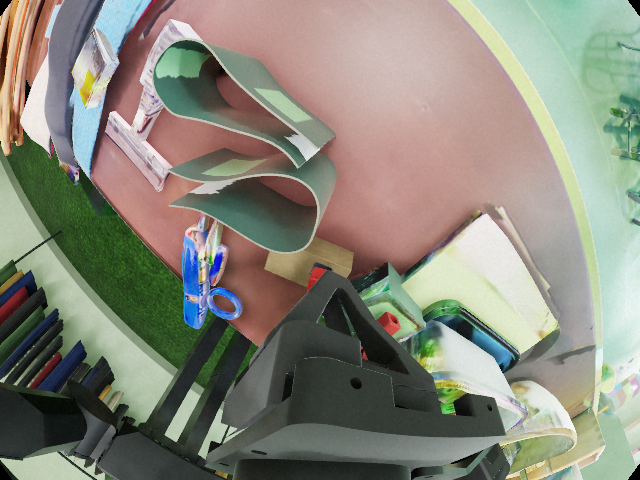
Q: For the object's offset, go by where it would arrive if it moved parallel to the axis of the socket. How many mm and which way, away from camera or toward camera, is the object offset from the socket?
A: 3.9 mm toward the camera.
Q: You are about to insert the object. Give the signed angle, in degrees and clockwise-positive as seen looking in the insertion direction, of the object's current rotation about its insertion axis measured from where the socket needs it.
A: -9.8°
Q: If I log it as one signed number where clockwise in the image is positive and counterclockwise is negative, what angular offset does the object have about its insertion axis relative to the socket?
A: -9.8°
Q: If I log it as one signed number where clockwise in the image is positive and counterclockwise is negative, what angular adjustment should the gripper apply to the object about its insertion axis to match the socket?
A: 9.8°
